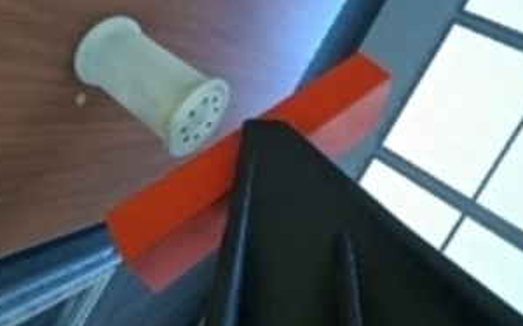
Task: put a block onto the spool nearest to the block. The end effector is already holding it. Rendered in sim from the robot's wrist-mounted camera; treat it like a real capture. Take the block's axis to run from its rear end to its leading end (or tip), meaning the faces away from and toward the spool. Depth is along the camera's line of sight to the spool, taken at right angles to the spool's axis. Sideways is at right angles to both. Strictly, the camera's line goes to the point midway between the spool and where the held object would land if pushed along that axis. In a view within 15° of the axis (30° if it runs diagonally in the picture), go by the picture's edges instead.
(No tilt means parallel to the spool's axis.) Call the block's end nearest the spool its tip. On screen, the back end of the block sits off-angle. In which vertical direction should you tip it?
Up
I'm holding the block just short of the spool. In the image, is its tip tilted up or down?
Up
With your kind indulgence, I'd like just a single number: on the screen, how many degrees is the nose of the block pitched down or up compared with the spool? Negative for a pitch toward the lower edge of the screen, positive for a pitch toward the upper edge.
+13°
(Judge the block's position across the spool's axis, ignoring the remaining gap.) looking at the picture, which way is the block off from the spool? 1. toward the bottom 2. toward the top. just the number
2
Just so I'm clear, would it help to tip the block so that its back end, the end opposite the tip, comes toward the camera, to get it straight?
No
